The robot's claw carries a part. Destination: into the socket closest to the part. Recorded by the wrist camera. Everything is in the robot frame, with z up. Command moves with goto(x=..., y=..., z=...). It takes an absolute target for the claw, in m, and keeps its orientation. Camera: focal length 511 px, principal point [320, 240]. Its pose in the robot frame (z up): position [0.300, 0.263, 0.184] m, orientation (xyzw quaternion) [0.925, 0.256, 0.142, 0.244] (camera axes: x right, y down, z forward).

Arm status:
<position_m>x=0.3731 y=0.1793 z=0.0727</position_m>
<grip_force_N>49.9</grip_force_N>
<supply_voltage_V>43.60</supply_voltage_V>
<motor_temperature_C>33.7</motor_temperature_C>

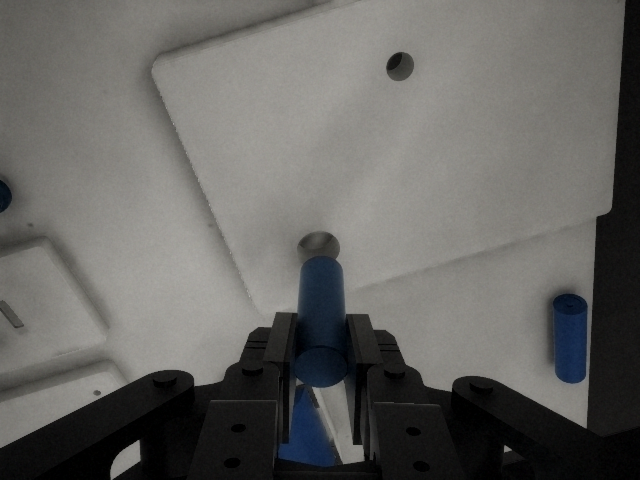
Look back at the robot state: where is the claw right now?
x=0.3731 y=0.1793 z=0.0727
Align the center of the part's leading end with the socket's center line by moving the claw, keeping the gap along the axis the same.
goto(x=0.3722, y=0.1815, z=0.0727)
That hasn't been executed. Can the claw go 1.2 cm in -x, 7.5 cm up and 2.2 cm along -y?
goto(x=0.3611, y=0.1573, z=0.1477)
